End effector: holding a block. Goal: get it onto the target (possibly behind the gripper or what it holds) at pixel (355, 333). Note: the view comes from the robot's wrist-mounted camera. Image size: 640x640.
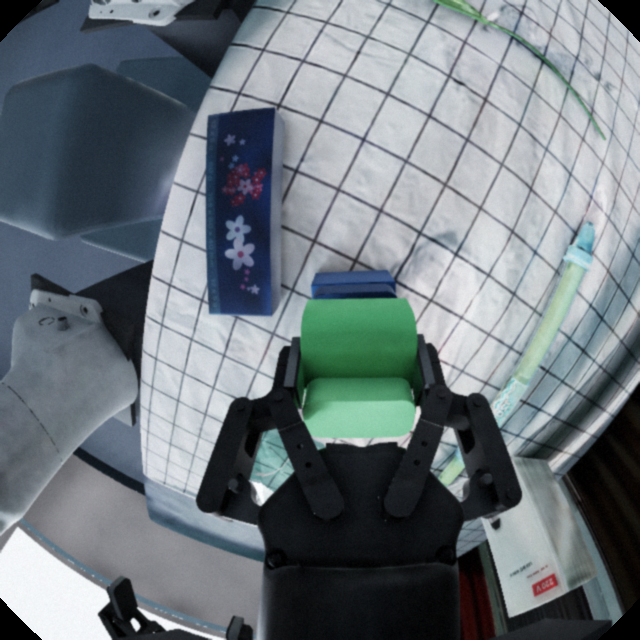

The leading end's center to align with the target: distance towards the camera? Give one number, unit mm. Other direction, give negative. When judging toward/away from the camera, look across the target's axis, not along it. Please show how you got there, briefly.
Leading end at (357, 342), target at (355, 333)
Gap along the axis ≈ 12.7 mm
Pushed straight on, it lands at (356, 334)
Its miss has a component of 1.2 px further from the camera
Scale that way ≈ 1.29 px/mm
Offset = 1.2 / 1.29 = 0.9 mm
=> 0.9

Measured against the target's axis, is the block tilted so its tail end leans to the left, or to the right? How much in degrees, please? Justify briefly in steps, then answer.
Leading end at (357, 342)
50 mm back along its center line: (359, 389)
If it were straight, that would be at (361, 387)
The difference has a component of 1.8 px to the left
At about 1.95 px/mm, that's 1.8 / 1.95 = 0.9 mm
Its tail end leans asin(0.9 / 50) = 1° that way, so its leading end points to the right
=> 1° left
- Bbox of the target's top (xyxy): [309, 290, 399, 370]
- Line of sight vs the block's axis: 29°
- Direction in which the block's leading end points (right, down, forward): [0.08, -0.42, 0.91]
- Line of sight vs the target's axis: 25°
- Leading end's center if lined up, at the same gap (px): (356, 341)
